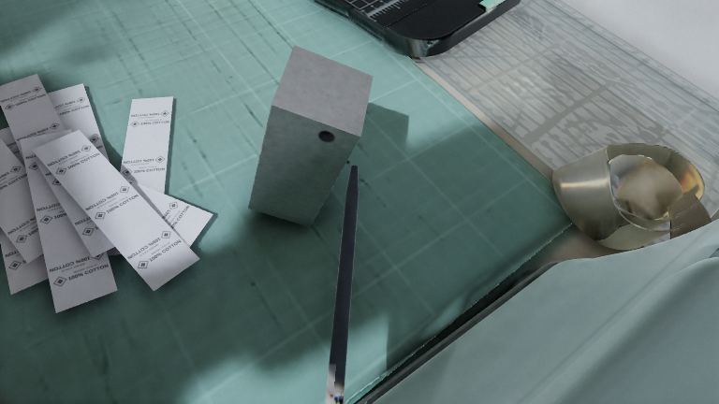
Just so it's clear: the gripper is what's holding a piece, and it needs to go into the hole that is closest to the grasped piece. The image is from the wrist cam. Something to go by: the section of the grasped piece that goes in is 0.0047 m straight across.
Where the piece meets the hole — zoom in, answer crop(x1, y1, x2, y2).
crop(290, 80, 450, 240)
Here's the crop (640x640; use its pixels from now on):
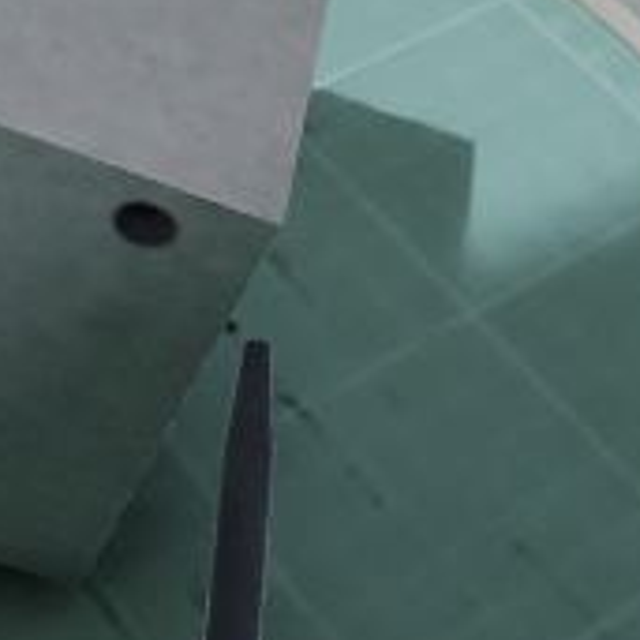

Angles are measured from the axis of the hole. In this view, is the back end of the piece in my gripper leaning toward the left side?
No

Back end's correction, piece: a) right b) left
b

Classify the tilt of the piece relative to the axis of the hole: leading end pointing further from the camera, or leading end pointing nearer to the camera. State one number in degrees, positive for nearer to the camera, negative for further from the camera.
+1

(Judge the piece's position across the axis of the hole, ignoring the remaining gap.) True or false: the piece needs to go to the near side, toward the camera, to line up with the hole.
True

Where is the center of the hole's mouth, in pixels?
(144, 224)

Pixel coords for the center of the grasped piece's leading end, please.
(257, 347)

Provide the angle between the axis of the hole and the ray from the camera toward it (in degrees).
50

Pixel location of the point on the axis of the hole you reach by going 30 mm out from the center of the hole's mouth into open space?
(72, 496)

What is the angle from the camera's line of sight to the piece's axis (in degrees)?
54

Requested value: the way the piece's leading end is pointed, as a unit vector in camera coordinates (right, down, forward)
[0.06, -0.85, 0.52]

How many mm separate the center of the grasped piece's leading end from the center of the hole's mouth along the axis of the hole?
8.2 mm

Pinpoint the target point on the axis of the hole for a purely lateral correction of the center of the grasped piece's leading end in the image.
(126, 293)

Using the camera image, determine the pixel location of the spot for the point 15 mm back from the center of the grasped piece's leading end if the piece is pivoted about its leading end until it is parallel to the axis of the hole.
(229, 483)

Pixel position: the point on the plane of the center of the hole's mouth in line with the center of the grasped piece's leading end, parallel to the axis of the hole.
(270, 279)
